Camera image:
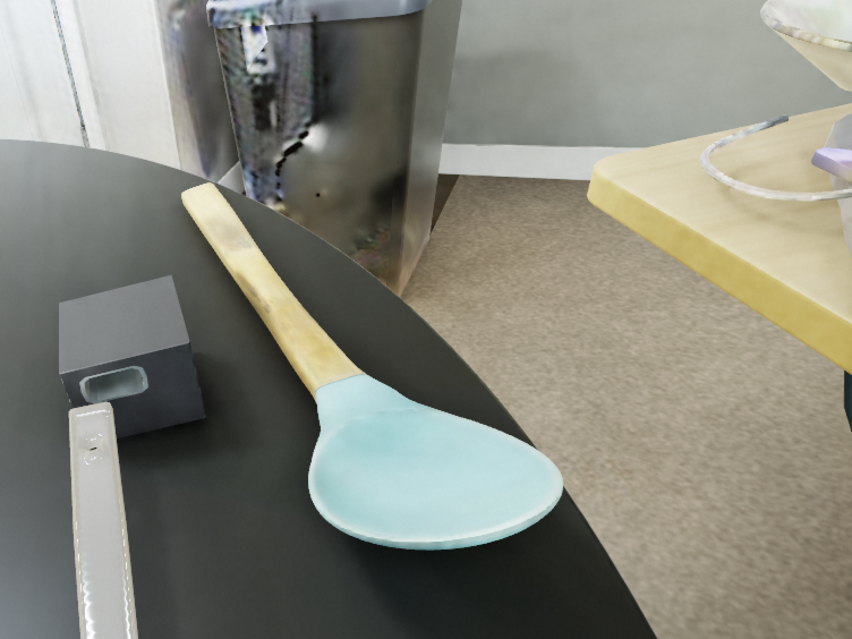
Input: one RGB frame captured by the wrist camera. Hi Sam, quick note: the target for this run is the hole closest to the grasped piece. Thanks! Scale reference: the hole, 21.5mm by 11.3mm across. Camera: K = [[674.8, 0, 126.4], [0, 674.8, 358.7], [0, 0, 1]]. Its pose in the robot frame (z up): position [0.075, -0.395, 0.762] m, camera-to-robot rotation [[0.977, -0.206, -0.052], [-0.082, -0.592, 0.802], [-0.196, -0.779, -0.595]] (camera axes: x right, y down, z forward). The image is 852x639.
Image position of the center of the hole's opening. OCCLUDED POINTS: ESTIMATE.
(114, 385)
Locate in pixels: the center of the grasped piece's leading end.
(90, 408)
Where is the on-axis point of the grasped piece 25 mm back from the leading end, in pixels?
(93, 459)
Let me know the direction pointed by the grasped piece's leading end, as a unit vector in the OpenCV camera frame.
[-0.09, -0.61, 0.78]
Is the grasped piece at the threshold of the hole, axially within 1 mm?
No
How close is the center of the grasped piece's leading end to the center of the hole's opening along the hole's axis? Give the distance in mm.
7 mm
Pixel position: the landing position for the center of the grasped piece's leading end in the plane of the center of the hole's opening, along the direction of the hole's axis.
(89, 395)
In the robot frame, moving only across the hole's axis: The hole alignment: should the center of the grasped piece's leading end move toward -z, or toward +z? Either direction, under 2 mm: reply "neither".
+z
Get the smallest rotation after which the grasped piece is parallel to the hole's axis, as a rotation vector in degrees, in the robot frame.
[-2, 0, 0]
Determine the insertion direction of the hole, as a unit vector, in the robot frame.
[0.00, 1.00, 0.00]
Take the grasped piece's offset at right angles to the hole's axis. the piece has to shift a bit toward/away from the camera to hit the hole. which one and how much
toward, 4 mm
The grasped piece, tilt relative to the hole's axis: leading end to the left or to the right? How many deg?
0 degrees
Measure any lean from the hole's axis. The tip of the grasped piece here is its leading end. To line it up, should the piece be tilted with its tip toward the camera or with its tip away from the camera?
Tilt it 2° with its tip away from the camera.
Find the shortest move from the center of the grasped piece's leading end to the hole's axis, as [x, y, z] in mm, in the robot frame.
[9.7, 0.0, 2.5]
